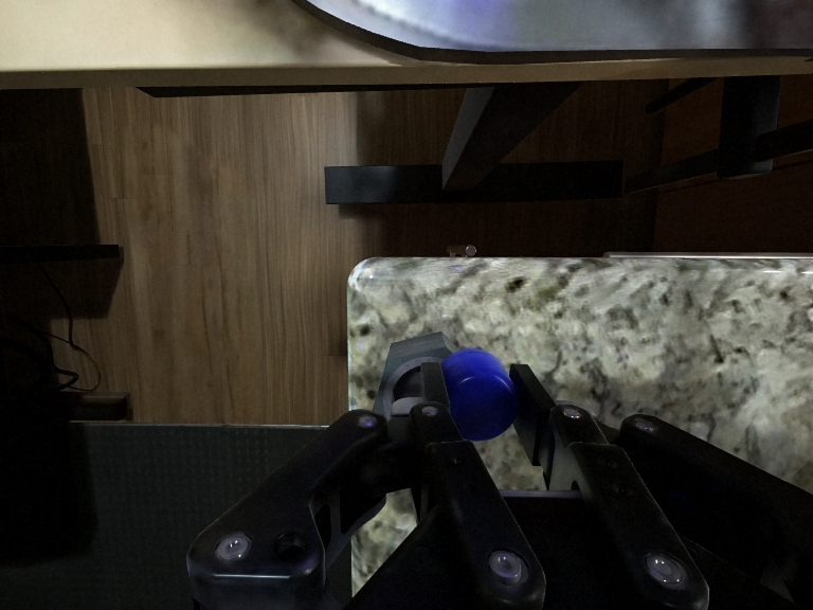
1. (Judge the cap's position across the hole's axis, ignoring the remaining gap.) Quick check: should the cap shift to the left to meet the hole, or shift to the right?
It should shift to the left.
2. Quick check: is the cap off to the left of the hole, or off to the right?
It's off to the right.
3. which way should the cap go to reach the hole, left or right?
left
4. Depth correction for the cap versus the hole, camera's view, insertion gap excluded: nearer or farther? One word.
farther
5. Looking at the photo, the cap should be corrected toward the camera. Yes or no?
No
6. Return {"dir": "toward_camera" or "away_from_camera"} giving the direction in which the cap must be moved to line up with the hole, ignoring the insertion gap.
{"dir": "away_from_camera"}
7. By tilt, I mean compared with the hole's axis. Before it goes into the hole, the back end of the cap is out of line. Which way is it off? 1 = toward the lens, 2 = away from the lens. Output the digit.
2
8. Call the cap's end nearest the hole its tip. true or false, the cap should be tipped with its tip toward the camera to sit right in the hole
false
